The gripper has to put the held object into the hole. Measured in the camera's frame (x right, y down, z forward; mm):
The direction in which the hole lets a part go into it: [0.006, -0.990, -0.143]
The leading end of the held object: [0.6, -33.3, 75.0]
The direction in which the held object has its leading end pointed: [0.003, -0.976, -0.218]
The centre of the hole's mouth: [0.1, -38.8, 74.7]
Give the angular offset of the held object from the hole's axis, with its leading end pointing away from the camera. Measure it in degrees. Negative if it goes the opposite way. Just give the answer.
-4
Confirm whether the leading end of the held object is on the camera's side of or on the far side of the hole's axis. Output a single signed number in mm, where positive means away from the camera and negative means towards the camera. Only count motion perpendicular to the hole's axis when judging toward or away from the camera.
-0.4
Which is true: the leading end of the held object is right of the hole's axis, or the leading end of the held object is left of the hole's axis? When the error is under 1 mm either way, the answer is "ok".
ok
